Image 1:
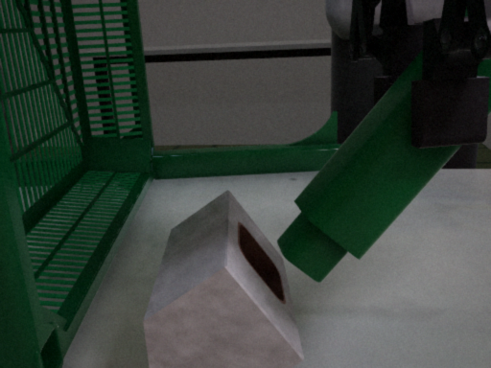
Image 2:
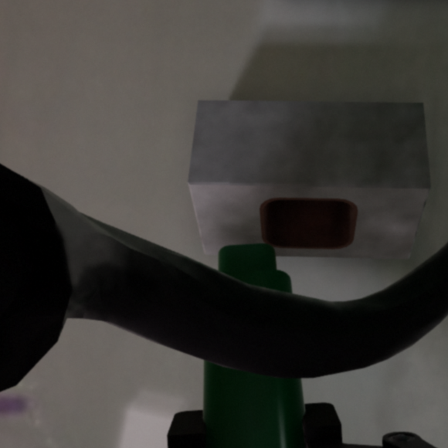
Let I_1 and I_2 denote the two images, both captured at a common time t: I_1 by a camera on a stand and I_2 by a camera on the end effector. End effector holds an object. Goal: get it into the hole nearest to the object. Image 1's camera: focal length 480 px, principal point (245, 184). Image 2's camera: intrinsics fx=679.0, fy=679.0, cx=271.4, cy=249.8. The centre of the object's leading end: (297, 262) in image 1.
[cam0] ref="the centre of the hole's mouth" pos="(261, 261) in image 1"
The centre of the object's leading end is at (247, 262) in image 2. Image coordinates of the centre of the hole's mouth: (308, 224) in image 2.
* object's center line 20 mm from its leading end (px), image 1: (338, 214)
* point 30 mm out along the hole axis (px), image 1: (331, 215)
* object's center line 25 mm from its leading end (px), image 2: (250, 331)
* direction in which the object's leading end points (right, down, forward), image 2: [-0.06, -0.71, 0.70]
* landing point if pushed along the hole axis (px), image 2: (249, 222)
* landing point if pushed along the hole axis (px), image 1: (262, 284)

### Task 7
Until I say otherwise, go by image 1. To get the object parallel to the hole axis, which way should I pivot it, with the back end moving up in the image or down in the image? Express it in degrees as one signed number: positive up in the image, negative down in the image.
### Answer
-16

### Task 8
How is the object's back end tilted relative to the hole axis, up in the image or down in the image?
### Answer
up

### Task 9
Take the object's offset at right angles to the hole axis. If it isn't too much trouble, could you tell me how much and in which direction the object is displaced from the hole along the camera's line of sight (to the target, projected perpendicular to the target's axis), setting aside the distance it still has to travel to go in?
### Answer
15.9 mm toward the camera

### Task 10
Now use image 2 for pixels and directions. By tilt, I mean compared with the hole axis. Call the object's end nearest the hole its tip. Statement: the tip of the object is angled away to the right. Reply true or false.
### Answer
false
